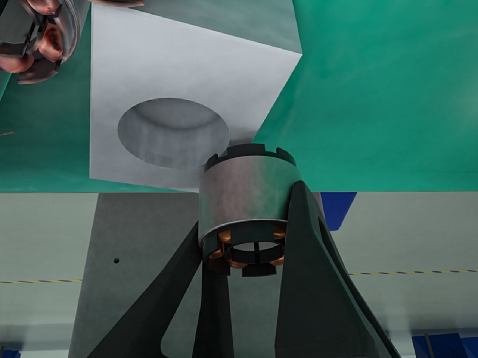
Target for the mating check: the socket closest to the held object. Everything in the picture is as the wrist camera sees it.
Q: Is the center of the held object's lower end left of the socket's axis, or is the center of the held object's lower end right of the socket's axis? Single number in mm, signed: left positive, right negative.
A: -32.2
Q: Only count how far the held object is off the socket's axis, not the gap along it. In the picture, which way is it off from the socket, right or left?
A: right
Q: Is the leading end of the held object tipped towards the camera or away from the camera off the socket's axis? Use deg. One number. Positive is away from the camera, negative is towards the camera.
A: -1
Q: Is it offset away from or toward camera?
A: Away
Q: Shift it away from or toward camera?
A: Toward
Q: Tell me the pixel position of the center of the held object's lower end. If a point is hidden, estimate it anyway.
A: (249, 171)
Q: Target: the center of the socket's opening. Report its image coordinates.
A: (174, 137)
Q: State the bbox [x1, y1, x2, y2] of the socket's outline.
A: [117, 97, 229, 168]
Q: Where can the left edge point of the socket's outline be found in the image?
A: (118, 137)
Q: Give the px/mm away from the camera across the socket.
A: 1.5
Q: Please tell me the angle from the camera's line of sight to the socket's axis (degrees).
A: 51 degrees
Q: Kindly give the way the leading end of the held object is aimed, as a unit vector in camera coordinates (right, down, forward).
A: [-0.05, -0.85, 0.53]
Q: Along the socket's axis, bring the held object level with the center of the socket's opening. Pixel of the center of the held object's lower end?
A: (248, 154)
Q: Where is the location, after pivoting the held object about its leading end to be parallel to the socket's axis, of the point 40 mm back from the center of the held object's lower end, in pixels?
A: (255, 257)
